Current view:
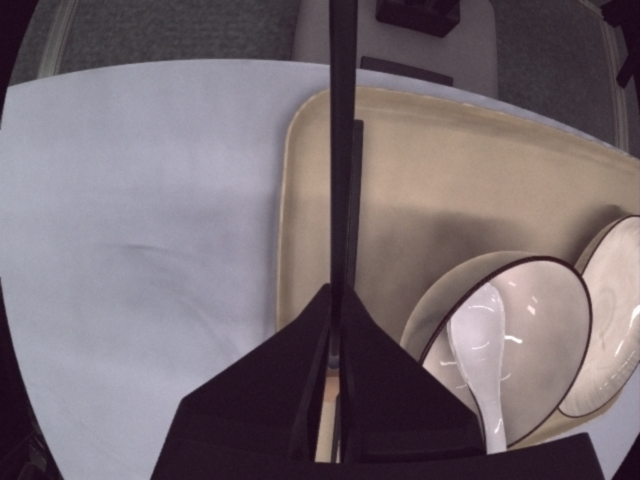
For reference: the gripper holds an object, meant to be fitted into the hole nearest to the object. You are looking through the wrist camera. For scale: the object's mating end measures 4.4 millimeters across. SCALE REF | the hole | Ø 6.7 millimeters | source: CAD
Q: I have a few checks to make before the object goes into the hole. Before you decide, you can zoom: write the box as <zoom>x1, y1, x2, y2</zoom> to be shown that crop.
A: <zoom>270, 300, 370, 400</zoom>
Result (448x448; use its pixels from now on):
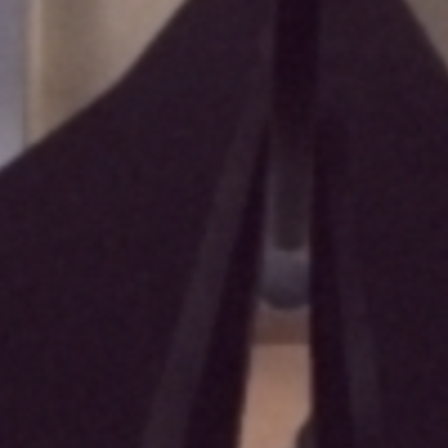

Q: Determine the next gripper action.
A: Swing the object's tail end 7° right, pivoting on its leading end. Move the object 1 mm right and 3 mm to the far side. Then push it straight in.

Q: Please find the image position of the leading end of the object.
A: (289, 237)

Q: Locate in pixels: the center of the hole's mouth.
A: (285, 282)

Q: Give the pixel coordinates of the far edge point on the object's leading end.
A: (295, 218)

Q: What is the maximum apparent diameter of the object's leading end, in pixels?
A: 46

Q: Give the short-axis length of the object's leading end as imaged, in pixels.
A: 39

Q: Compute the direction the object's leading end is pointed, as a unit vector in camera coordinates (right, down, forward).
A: [0.02, 0.75, 0.66]

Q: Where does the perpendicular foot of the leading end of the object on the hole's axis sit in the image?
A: (307, 212)

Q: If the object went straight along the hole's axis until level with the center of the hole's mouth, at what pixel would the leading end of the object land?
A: (268, 305)

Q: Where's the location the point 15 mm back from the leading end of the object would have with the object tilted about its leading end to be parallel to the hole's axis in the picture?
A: (314, 156)
